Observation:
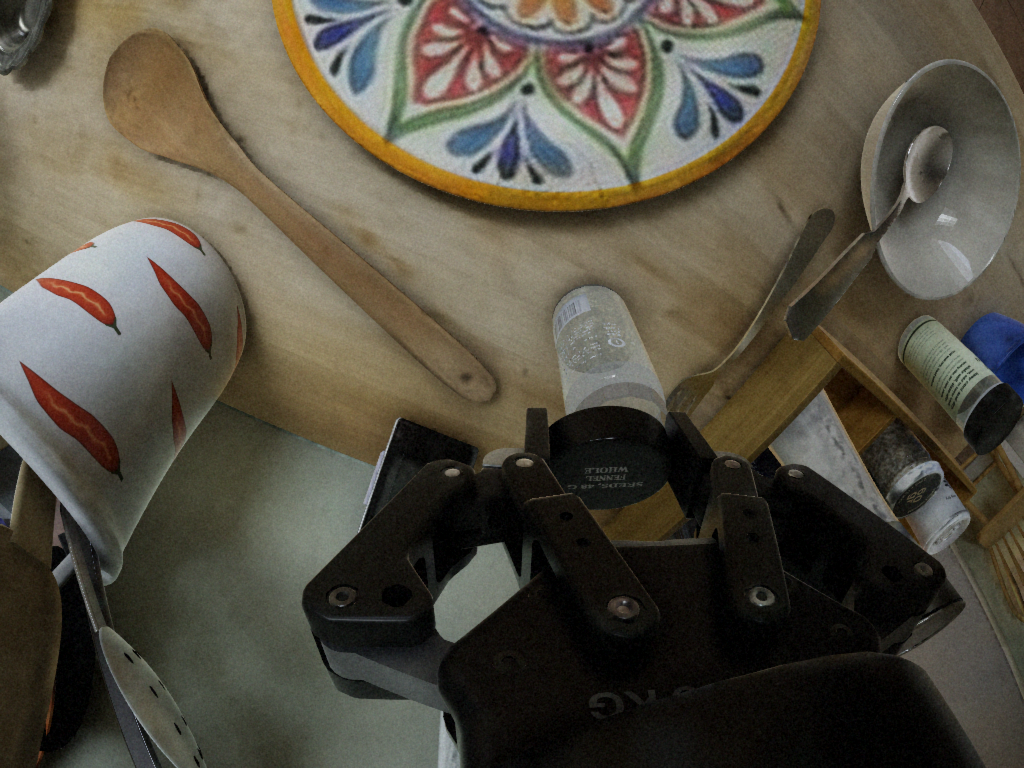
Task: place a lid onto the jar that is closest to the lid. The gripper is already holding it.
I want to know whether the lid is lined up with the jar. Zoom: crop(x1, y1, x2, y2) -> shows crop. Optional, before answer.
crop(480, 300, 740, 560)
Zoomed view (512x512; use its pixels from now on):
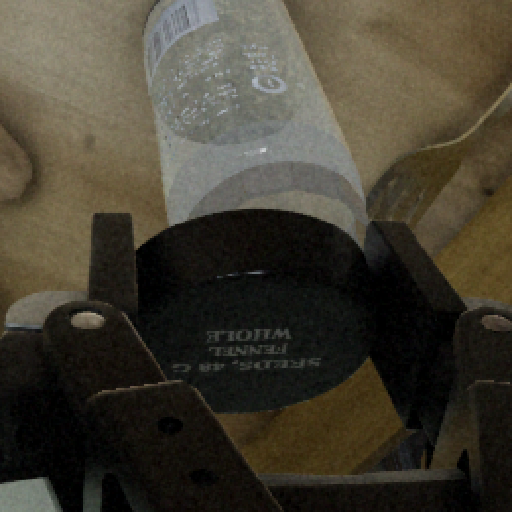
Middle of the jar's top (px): (281, 262)
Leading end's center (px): (242, 291)
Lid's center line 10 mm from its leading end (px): (246, 336)
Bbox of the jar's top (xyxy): [186, 186, 372, 329]
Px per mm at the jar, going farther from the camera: 3.4
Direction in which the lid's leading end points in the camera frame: [0.05, -0.73, 0.68]
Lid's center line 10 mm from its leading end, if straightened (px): (250, 330)
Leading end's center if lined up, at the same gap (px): (300, 334)
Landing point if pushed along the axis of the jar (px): (226, 218)
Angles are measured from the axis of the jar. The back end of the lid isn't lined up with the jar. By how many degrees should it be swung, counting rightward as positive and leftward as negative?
+6°
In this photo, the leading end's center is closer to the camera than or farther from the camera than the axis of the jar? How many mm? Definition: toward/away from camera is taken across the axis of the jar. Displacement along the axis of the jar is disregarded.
15.7 mm closer
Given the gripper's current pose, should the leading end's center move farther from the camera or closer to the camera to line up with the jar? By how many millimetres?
15.7 mm farther
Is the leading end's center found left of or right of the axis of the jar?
Left
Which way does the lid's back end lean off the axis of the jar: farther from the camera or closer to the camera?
Farther
